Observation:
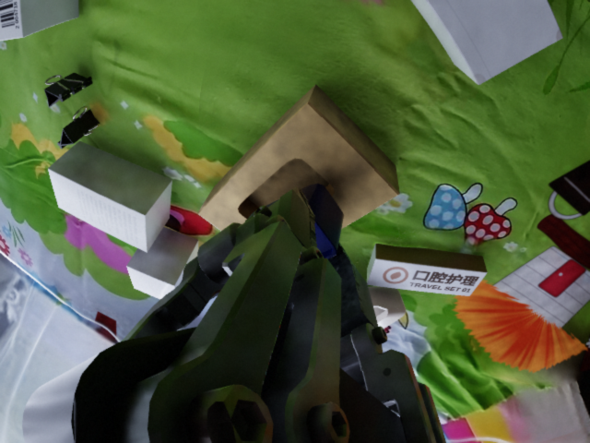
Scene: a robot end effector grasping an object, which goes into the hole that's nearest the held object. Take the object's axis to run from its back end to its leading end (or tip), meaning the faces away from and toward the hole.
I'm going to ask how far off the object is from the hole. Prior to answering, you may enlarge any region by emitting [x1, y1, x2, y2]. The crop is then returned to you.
[180, 90, 430, 340]
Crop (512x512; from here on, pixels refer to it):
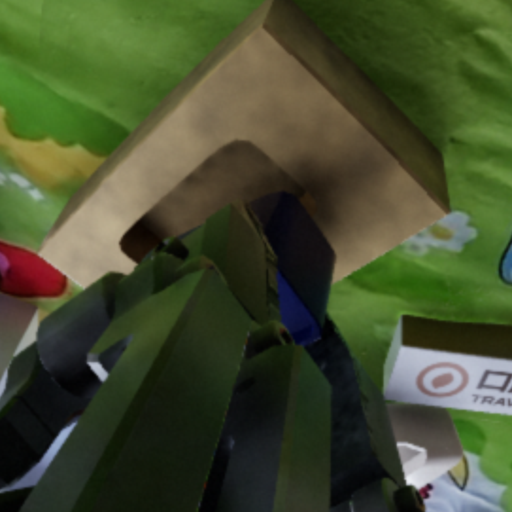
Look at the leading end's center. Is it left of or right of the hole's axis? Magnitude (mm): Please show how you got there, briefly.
Leading end at (237, 255), hole at (211, 227)
Gap along the axis ≈ 3.4 mm
Pushed straight in, it lands at (239, 246)
Its miss has a component of 33.0 px right
Scale that way ≈ 4.18 px/mm
Offset = 33.0 / 4.18 = 7.9 mm
=> right, 7.9 mm
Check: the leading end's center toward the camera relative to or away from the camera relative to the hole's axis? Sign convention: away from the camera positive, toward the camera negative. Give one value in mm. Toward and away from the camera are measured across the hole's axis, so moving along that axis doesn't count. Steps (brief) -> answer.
Leading end at (237, 255), hole at (211, 227)
Gap along the axis ≈ 3.4 mm
Pushed straight in, it lands at (239, 246)
Its miss has a component of 9.4 px away from the camera
Scale that way ≈ 3.11 px/mm
Offset = 9.4 / 3.11 = 3.0 mm
=> 3.0
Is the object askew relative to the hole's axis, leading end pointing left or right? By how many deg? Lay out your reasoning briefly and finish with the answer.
Leading end at (237, 255)
10 mm back along its center line: (224, 282)
If it were straight, that would be at (229, 285)
The difference has a component of 5.4 px left
At about 4.44 px/mm, that's 5.4 / 4.44 = 1.2 mm
Its back end leans asin(1.2 / 10) = 7° that way, so its leading end points right
=> right, 7 deg
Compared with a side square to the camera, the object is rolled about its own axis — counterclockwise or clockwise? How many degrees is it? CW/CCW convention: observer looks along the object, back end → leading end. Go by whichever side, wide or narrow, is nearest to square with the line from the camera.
clockwise, 33 deg
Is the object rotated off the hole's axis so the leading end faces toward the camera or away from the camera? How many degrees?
away, 2 deg
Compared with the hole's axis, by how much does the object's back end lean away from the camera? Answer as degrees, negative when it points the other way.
-2
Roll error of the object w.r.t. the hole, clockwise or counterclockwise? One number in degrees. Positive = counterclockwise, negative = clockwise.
-10
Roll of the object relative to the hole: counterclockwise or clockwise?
clockwise
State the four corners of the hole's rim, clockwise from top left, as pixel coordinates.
(111, 244), (239, 130), (326, 209), (189, 303)
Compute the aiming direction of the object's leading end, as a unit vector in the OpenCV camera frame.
[0.29, -0.62, 0.73]
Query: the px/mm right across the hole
4.2
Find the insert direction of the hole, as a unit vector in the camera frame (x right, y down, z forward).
[0.19, -0.68, 0.71]
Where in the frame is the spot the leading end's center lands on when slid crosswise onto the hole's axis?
(207, 237)
